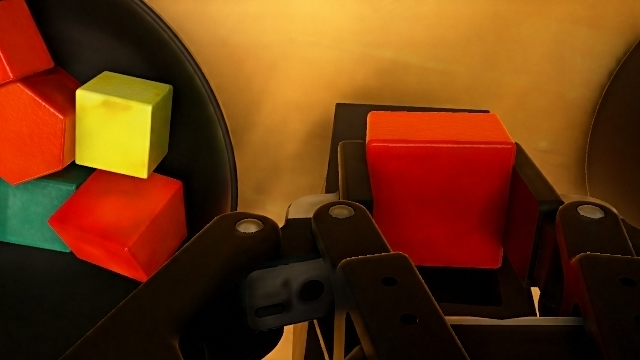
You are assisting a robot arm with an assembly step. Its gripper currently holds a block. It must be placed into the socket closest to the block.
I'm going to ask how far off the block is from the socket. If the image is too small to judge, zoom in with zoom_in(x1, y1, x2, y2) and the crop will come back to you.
zoom_in(270, 30, 600, 360)
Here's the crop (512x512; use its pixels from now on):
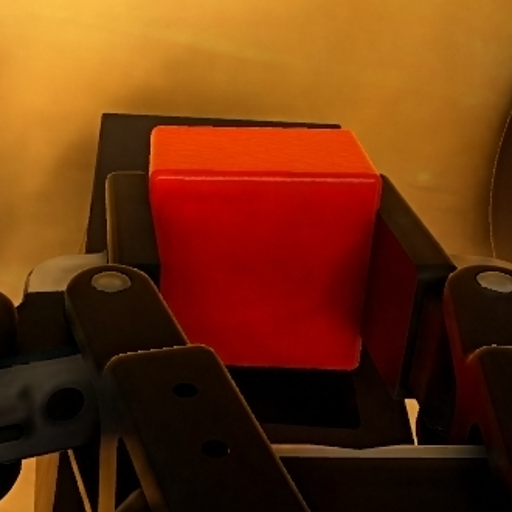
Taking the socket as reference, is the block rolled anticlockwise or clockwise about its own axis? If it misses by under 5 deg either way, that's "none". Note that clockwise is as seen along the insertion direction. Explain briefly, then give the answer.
Across its leading end, its midline runs from [146, 328] to [345, 335]
Matched to the socket, that would run from [146, 328] to [345, 335]
So it's rolled about 0°
Final answer: none
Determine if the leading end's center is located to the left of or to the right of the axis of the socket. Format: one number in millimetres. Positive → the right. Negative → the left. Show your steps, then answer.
Leading end at [245, 332], socket at [237, 356]
Gap along the axis ≈ 6.8 mm
Pushed straight in, it lands at [240, 357]
Its miss has a component of 3.1 px to the right
Scale that way ≈ 5.43 px/mm
Offset = 3.1 / 5.43 = 0.6 mm
Final answer: 0.6
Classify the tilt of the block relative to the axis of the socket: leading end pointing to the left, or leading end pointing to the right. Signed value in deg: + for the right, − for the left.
5
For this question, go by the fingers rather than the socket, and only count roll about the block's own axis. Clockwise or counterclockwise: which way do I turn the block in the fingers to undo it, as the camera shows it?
counterclockwise
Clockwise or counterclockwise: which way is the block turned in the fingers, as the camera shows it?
clockwise
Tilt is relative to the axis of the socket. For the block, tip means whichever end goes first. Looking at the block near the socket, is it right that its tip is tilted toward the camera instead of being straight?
Yes
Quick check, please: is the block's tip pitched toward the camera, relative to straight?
Yes
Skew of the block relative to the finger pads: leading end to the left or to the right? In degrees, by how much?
Right, 1 deg
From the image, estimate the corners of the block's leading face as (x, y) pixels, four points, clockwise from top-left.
[147, 297], [334, 303], [359, 373], [145, 364]
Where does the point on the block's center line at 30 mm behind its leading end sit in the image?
[256, 178]
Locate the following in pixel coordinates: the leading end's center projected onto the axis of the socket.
[242, 331]
